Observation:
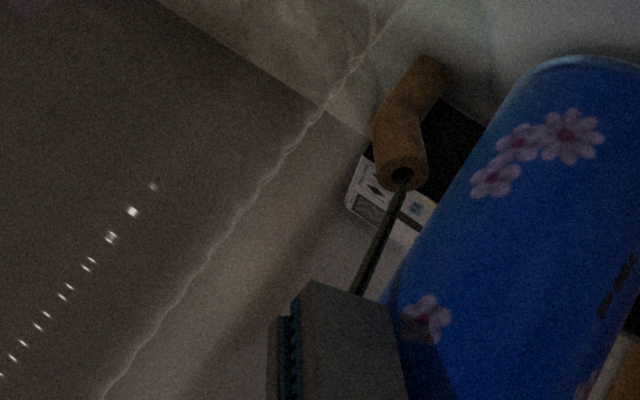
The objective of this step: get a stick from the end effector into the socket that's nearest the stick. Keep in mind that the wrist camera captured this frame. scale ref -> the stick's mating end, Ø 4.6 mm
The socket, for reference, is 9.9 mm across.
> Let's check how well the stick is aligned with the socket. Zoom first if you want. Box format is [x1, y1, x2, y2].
[350, 120, 490, 260]
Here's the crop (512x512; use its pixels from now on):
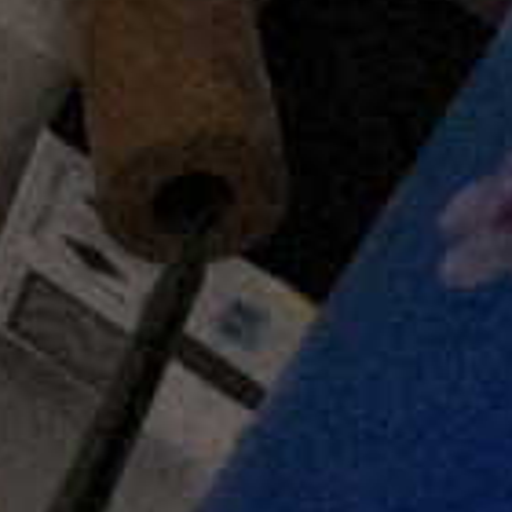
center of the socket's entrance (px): (193, 202)
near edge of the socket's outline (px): (188, 171)
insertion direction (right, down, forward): [-0.02, -0.74, 0.67]
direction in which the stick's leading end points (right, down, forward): [0.32, -0.45, 0.84]
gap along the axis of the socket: 7 mm
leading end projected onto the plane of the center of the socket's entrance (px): (202, 165)

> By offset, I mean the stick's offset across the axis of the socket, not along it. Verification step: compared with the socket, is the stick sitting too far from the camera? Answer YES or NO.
NO

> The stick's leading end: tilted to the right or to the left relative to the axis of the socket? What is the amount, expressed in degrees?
15° right

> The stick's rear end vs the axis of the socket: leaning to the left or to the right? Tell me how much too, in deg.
15° left

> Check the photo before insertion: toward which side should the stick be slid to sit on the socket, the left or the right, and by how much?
The left, 2 mm

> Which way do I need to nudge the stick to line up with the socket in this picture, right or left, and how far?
Left, 2 mm

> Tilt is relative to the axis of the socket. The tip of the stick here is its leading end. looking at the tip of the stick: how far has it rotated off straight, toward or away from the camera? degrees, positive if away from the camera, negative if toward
+24°
